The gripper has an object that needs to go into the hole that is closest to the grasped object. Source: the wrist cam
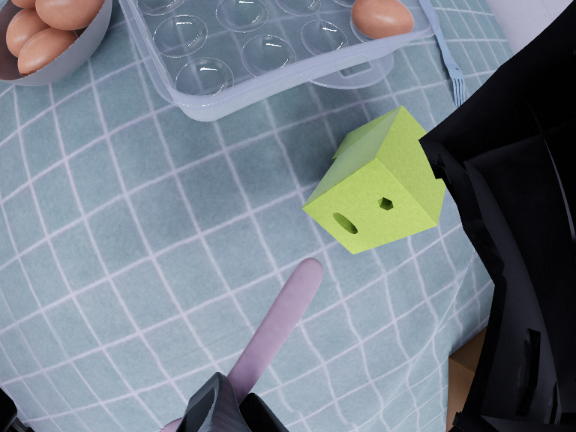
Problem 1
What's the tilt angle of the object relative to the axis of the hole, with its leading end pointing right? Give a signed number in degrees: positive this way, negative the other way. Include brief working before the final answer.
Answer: Leading end at [317, 260]
50 mm back along its center line: [265, 341]
If it were straight, that would be at [266, 342]
The difference has a component of 1.6 px left
At about 2.17 px/mm, that's 1.6 / 2.17 = 0.7 mm
Its rear end leans asin(0.7 / 50) = 1° that way, so its leading end points right
So: 1
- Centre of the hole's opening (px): [345, 223]
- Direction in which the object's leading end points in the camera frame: [0.52, -0.69, 0.50]
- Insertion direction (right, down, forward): [0.51, -0.69, 0.51]
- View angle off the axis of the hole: 54°
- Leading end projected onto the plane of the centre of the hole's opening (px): [340, 221]
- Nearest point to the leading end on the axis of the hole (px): [322, 263]
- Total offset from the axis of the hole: 3.1 mm
